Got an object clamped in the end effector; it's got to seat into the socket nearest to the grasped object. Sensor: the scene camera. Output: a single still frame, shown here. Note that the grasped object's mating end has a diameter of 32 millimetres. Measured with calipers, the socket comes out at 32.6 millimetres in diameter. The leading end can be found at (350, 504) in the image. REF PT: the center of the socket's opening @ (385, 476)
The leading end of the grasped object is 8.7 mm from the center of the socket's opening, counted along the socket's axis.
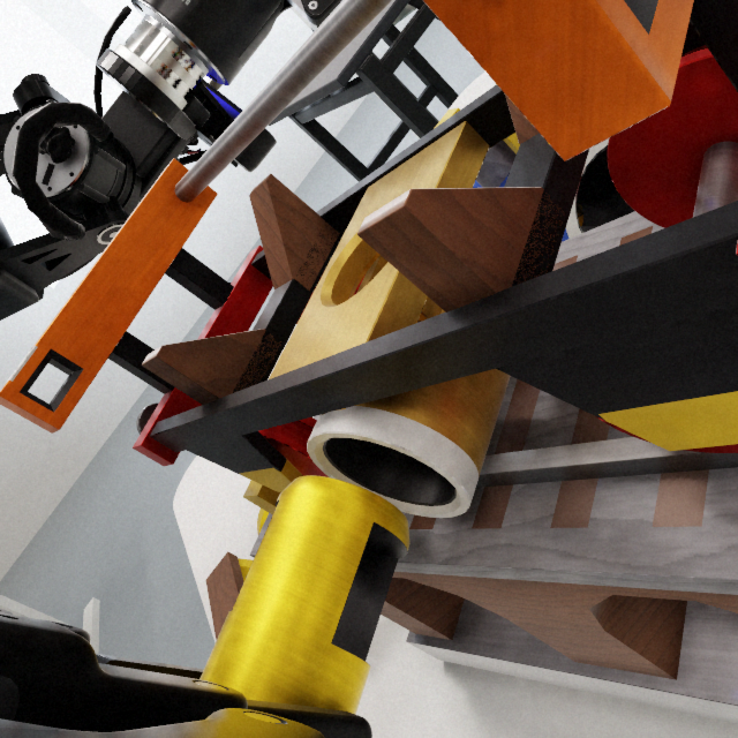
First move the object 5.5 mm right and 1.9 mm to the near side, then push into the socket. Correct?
Yes. It's already straight, so go ahead.
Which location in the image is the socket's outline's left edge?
(316, 449)
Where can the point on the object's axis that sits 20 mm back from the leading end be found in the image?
(319, 587)
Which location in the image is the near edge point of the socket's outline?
(396, 450)
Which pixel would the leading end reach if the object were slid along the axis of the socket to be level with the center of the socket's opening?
(363, 470)
